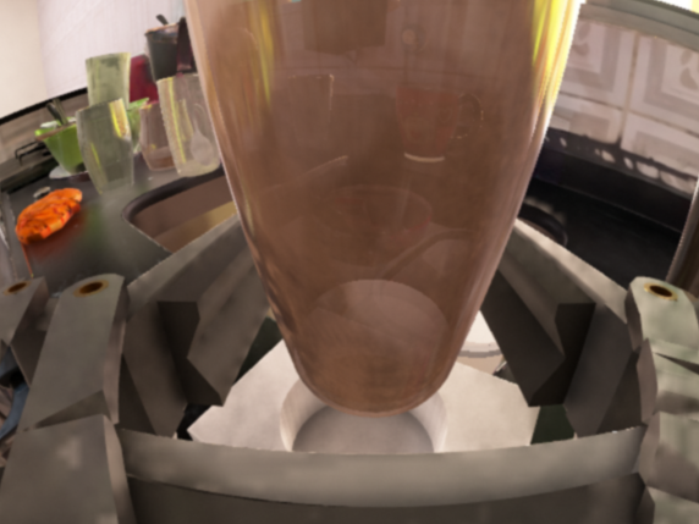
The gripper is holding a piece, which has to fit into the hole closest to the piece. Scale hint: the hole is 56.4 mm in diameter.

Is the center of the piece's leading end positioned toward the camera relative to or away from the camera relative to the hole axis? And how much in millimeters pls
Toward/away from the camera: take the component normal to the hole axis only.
Away, 13 mm
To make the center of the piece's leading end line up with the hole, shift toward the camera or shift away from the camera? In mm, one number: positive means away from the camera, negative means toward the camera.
-13
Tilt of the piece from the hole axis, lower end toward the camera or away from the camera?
Away
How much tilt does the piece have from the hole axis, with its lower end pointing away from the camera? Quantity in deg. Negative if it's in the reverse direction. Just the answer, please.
9
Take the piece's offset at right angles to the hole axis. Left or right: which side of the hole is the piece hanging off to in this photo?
right
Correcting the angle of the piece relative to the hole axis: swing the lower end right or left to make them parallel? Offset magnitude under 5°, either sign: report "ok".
ok
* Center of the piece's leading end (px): [373, 347]
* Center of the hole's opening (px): [363, 415]
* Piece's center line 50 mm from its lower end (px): [377, 216]
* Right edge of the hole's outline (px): [447, 416]
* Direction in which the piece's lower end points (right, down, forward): [0.00, 0.70, 0.72]
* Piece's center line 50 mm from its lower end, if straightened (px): [379, 200]
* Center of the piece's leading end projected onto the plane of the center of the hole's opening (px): [371, 385]
